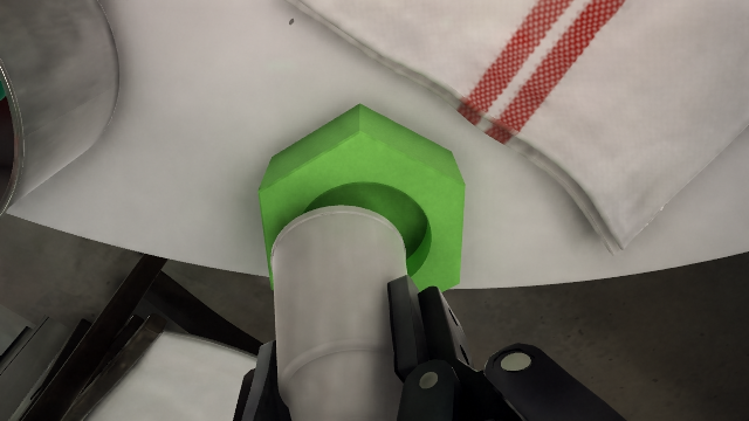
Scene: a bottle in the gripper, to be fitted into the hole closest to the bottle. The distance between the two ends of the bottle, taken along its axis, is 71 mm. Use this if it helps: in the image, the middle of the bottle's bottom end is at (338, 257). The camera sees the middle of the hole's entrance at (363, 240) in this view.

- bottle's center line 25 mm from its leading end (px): (342, 308)
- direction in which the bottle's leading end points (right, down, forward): [-0.10, -0.56, 0.82]
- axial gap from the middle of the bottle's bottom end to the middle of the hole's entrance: 6.5 mm
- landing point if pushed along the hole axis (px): (339, 247)

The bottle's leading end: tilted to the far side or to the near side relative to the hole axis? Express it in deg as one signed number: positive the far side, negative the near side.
-7

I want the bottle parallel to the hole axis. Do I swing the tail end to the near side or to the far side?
near side

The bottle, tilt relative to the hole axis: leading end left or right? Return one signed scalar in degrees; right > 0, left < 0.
-5

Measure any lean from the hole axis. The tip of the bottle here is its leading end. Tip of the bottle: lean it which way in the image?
Right

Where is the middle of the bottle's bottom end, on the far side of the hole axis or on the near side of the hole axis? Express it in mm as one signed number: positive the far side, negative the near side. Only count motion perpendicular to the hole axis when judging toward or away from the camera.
3.2
